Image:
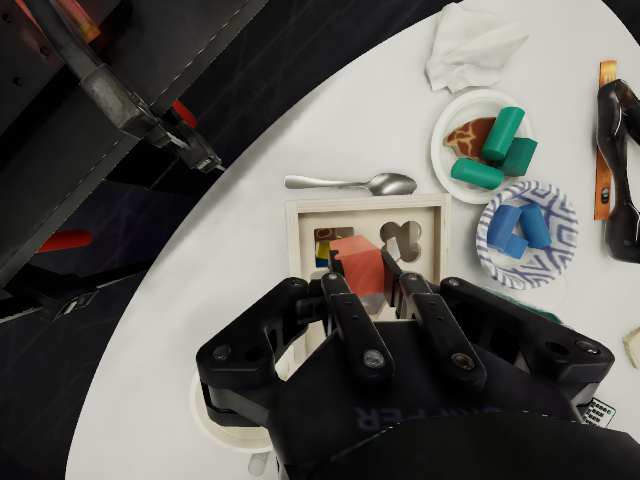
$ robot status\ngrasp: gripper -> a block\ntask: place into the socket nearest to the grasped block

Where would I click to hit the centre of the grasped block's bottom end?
[348, 253]

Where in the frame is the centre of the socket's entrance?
[334, 247]

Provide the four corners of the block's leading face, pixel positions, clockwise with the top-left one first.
[329, 241], [361, 233], [368, 265], [336, 273]

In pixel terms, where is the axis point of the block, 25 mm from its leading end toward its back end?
[353, 260]

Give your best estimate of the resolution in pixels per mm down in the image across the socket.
1.1

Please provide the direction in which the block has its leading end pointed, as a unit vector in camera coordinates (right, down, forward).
[-0.01, -0.16, 0.99]

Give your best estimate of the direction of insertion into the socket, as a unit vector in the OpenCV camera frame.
[-0.11, -0.12, 0.99]

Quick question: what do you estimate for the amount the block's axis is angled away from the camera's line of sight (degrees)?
14.8°

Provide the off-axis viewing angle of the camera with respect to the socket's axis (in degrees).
12.9°

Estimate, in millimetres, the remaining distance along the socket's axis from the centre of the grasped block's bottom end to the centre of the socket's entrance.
Can't tell exactly from nearly end-on: about 0 to 7 mm. A side view would settle it.

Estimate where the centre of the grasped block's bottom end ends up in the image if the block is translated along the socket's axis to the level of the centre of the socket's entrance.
[348, 253]

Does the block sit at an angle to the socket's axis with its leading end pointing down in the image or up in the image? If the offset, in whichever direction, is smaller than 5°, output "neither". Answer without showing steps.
neither

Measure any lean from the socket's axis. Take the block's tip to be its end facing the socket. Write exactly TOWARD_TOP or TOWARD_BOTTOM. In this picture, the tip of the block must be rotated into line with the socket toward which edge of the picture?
TOWARD_BOTTOM

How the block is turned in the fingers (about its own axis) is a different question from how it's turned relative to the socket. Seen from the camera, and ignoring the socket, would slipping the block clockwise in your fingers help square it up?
Yes

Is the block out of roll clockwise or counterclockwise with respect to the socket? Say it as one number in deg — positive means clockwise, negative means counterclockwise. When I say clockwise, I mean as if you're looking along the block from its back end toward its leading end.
-10.7

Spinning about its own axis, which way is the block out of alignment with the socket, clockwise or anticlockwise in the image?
It's out anticlockwise.

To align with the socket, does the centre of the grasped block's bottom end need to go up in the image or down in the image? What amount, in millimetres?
up, 5.1 mm

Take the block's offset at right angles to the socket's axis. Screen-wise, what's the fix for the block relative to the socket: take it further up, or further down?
Take it further up on the screen.

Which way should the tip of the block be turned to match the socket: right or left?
Left

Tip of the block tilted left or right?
Right
